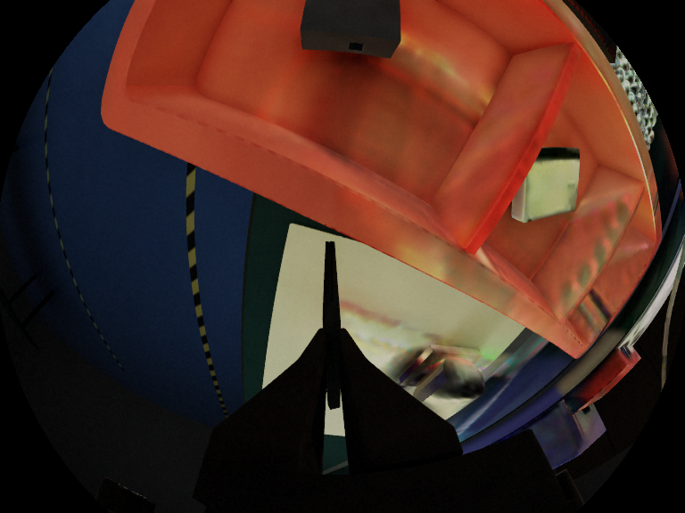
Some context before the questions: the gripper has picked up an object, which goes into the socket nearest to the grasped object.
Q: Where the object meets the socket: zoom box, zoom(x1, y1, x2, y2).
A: zoom(190, 0, 560, 370)
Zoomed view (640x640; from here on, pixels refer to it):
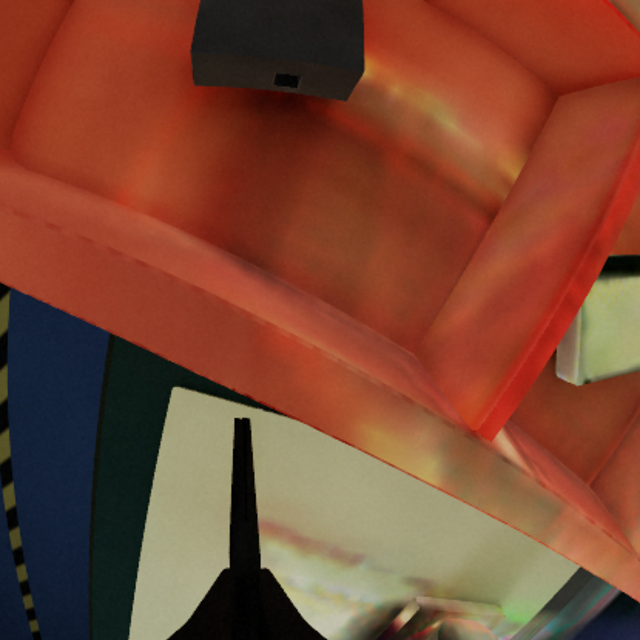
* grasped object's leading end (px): (242, 418)
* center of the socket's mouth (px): (287, 80)
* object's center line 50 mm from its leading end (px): (245, 595)
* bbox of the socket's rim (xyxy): [273, 73, 301, 88]
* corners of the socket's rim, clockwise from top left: (276, 73), (301, 76), (297, 88), (273, 85)
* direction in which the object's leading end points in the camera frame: [-0.01, -0.99, -0.13]
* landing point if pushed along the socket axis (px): (266, 78)
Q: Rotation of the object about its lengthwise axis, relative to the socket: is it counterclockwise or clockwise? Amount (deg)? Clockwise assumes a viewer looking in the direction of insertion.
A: Hard to tell from this view: somewhere between 26 degrees clockwise and 11 degrees counterclockwise. I'd look again from closer, or from another side.
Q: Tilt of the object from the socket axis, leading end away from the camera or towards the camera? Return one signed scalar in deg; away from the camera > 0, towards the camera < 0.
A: 8
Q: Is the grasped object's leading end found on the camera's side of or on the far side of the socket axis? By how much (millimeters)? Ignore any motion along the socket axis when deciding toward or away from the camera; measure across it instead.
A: camera's side, 0.6 mm
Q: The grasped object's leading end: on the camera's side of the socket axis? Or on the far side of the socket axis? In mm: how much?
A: camera's side, 0.6 mm
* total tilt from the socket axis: 9 degrees
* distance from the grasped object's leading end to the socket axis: 5.6 mm
